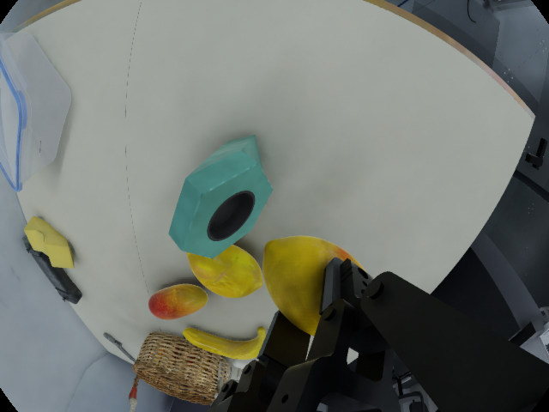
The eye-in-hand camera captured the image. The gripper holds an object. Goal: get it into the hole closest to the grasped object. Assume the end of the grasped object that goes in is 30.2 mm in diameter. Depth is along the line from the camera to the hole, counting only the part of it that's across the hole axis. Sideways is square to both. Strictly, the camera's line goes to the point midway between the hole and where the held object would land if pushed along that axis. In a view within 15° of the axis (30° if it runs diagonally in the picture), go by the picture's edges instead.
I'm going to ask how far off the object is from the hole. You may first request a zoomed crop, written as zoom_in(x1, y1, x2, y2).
zoom_in(160, 130, 370, 340)
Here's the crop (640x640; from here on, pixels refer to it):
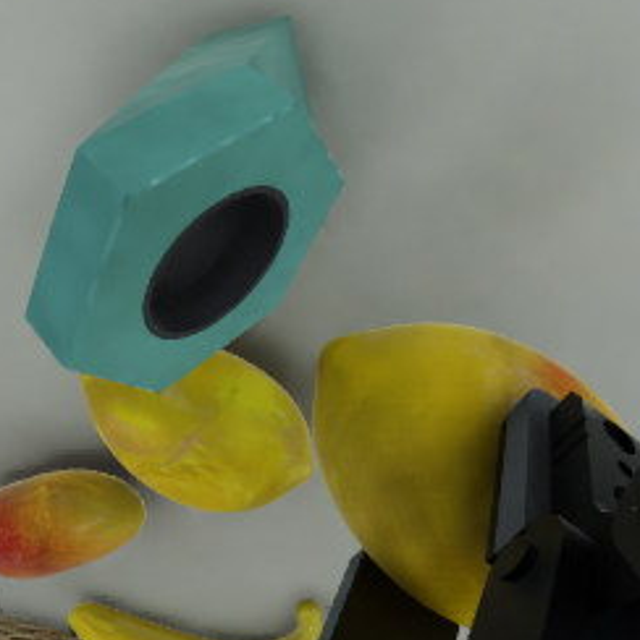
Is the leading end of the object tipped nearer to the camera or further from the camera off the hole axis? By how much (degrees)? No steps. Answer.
8° nearer
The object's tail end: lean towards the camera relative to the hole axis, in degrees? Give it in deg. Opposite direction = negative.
-8
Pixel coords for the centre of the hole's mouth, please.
(220, 266)
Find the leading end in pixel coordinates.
(325, 345)
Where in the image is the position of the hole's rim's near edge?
(185, 234)
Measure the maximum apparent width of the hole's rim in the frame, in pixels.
173
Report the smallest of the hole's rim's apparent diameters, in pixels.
83
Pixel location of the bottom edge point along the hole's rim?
(161, 330)
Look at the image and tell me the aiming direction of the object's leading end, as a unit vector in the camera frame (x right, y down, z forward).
[-0.75, -0.62, 0.24]
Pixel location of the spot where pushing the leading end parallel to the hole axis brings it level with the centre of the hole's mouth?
(226, 257)
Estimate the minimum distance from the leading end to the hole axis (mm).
2
